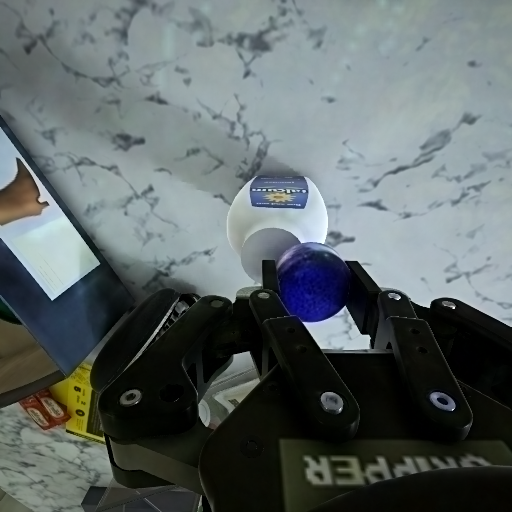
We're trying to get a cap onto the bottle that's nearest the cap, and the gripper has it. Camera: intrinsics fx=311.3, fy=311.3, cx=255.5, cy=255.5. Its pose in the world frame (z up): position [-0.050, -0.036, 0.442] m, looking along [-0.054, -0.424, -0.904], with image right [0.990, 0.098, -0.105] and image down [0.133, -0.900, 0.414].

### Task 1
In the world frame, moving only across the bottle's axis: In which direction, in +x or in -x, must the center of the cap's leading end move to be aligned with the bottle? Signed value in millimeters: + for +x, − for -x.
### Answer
-20.5
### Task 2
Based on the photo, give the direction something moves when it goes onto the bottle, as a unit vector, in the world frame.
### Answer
[0.00, 0.00, -1.00]
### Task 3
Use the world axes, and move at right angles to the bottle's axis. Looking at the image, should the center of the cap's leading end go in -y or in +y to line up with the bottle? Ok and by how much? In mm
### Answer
+y, 4.4 mm
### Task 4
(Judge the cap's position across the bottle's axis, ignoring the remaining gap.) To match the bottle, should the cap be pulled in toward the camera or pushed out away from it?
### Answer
Pulled in
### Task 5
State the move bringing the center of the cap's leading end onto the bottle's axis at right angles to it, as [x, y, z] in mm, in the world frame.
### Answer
[-20.5, 4.4, 0.0]
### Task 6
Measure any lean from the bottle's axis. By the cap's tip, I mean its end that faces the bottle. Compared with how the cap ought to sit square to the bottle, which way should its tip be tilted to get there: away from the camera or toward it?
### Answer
Toward it
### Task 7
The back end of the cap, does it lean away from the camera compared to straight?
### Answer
No
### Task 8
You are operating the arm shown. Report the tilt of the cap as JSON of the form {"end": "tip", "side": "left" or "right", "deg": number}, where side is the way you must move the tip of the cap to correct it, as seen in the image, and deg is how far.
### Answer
{"end": "tip", "side": "right", "deg": 7.0}
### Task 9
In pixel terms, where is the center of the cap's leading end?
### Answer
(308, 276)
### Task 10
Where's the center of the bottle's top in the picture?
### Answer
(272, 258)
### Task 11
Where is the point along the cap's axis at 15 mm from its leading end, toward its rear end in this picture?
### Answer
(313, 289)
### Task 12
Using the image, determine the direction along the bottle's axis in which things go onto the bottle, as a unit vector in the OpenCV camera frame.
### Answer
[0.11, -0.41, 0.90]
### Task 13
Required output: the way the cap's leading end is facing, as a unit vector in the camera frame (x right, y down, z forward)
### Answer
[-0.02, -0.36, 0.93]
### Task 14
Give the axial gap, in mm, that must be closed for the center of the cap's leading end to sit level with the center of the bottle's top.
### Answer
7.9 mm
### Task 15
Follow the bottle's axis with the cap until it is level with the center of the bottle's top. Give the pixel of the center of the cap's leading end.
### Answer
(307, 270)
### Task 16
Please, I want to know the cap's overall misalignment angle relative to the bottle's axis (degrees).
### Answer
7.7°
